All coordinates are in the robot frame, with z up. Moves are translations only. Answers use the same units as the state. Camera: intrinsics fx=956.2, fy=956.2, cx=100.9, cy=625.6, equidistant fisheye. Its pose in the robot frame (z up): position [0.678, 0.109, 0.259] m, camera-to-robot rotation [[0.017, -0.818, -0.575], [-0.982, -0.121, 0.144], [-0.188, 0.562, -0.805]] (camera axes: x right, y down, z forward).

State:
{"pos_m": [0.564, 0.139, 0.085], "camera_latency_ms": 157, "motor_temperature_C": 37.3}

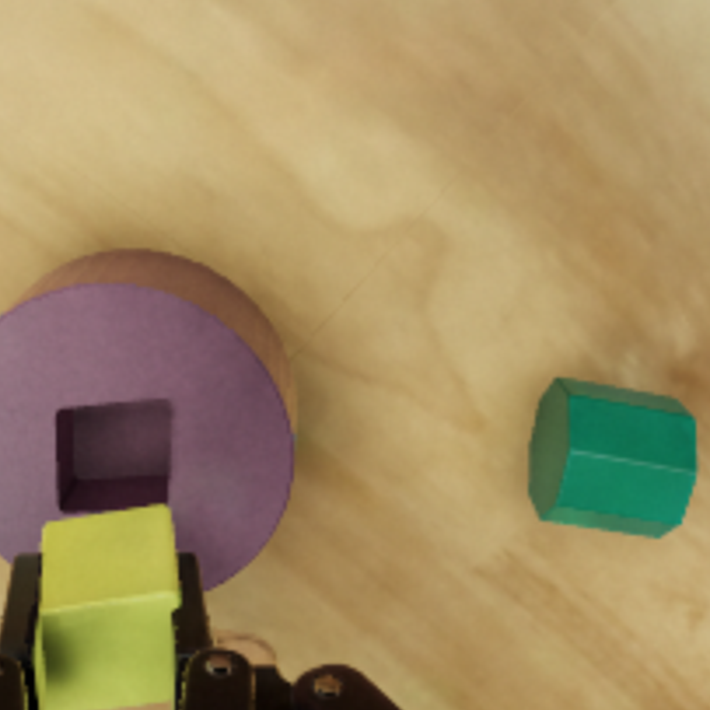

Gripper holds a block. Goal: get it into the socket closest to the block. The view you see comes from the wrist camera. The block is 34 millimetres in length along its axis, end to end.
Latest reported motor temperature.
37.3 C

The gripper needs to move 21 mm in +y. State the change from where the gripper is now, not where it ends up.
[0.000, 0.021, 0.000]

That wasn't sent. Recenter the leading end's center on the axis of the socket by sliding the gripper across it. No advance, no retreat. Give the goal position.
[0.575, 0.144, 0.085]
